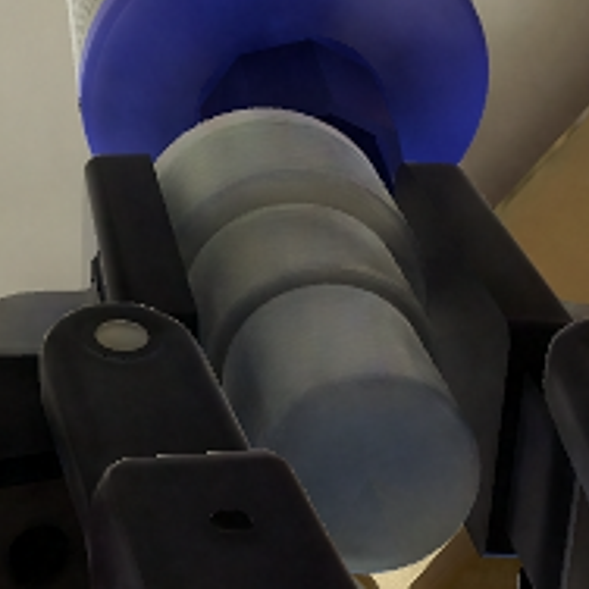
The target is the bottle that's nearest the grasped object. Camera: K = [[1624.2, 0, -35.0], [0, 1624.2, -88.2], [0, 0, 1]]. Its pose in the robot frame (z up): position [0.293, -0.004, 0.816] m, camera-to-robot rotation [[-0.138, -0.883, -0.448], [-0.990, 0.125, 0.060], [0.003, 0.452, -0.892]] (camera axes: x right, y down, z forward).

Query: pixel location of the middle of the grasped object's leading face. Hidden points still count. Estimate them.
[258, 230]

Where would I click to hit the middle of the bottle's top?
[312, 185]

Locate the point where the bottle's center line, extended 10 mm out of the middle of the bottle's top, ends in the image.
[330, 241]

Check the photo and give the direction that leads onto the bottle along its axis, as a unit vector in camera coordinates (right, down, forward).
[0.00, -0.45, 0.89]

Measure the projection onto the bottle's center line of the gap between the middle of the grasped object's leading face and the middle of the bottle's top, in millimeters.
11.9

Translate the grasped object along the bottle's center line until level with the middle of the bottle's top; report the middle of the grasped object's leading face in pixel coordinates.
[240, 164]

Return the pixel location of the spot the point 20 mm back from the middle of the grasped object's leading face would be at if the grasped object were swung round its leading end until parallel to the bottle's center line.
[292, 362]

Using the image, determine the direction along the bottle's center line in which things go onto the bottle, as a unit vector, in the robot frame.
[0.00, 0.00, -1.00]

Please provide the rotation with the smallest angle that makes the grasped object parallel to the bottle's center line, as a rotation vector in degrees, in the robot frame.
[-2, -15, 0]

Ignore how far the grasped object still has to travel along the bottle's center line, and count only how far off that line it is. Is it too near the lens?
Yes

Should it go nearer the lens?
No

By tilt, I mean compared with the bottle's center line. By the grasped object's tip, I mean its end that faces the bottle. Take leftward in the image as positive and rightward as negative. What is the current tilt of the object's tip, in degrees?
4°

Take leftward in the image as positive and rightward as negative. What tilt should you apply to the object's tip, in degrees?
-4°

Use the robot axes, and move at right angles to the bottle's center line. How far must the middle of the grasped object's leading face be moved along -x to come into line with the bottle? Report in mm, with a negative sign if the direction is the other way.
4.1

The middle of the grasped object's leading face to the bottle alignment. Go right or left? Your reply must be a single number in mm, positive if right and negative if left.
7.0

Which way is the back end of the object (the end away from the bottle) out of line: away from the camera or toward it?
Toward it

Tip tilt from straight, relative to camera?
14° away from the camera.

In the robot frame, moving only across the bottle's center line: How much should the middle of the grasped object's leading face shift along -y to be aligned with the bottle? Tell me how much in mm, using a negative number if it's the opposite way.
7.9
